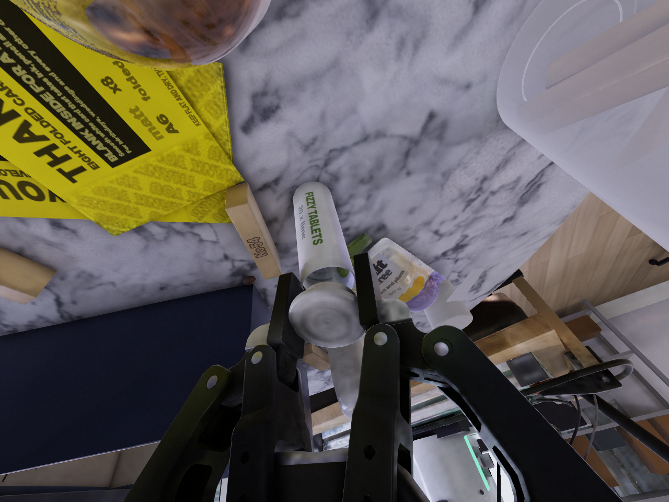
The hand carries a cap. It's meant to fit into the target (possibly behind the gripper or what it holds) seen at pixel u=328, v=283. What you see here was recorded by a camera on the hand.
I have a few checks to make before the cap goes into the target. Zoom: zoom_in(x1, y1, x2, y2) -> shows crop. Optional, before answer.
zoom_in(260, 220, 370, 330)
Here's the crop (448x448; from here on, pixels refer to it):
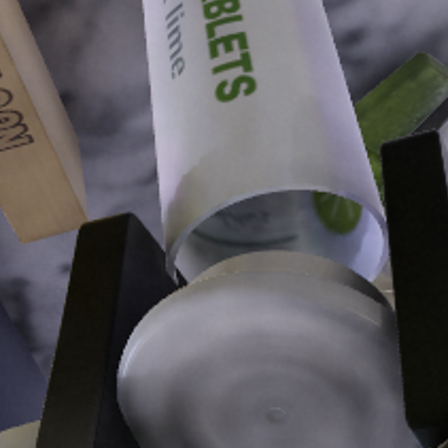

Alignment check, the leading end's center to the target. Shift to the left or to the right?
right

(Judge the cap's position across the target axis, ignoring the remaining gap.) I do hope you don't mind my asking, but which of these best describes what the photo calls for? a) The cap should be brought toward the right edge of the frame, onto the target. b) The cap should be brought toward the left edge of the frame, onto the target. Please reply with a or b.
a

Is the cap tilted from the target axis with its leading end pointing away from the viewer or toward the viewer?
away

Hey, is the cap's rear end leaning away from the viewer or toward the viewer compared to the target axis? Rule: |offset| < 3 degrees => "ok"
toward

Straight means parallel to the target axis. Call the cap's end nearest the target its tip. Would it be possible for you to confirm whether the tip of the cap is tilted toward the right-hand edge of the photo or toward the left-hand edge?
It is tilted toward the right-hand edge.

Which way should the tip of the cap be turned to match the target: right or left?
Left

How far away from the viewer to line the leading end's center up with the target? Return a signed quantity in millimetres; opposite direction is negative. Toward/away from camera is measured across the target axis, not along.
5.9

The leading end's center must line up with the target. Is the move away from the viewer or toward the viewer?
away
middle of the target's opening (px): x=280, y=260
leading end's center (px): x=286, y=344
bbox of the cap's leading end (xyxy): [170, 250, 404, 428]
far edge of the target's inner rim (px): x=291, y=318
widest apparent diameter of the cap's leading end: 235 px
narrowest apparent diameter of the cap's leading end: 175 px
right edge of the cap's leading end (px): x=404, y=339
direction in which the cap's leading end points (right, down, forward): [0.09, -0.51, 0.85]
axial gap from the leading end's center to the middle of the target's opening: 16.4 mm
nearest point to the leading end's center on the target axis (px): x=301, y=368
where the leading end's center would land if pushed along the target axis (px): x=265, y=234
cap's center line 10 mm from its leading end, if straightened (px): x=300, y=422
